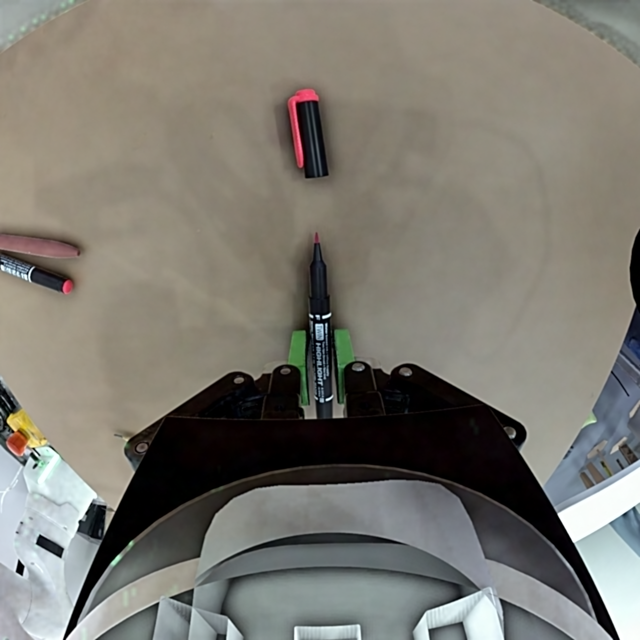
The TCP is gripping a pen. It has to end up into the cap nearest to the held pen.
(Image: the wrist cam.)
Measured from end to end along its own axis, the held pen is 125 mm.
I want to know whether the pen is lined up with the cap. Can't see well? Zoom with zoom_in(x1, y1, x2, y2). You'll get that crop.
zoom_in(240, 120, 410, 290)
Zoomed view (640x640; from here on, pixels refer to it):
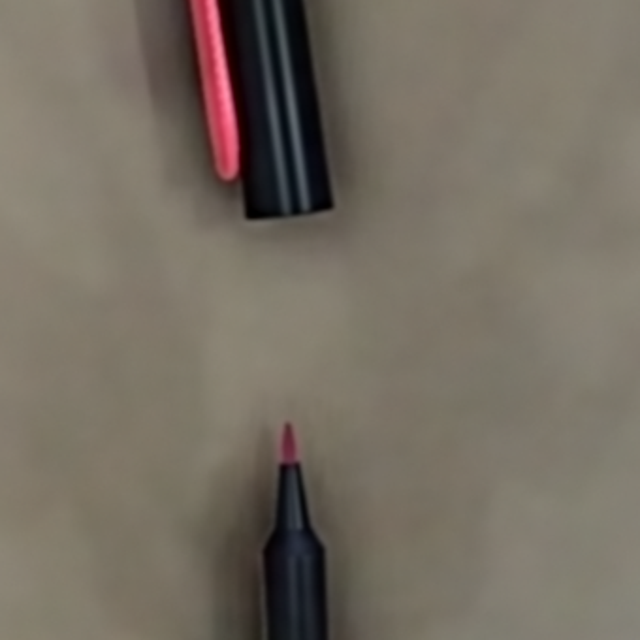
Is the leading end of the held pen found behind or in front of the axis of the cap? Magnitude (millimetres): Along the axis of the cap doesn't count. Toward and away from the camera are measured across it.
Unclear from this view: probably between 8.0 mm in front and 7.0 mm behind. I'd look again from closer, or from another side.
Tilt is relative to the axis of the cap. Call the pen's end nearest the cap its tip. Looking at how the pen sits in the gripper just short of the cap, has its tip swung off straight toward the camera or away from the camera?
Its tip has swung 7° away from the camera.
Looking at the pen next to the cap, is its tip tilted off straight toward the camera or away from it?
Its tip is tilted off away from the camera.
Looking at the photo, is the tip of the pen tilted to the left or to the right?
To the right.
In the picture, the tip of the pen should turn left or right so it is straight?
left
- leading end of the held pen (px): [287, 422]
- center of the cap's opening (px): [290, 214]
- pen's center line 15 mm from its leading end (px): [292, 539]
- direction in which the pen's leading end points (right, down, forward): [-0.04, -0.92, -0.38]
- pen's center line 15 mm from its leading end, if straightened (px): [303, 534]
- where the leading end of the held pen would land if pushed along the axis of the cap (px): [258, 217]
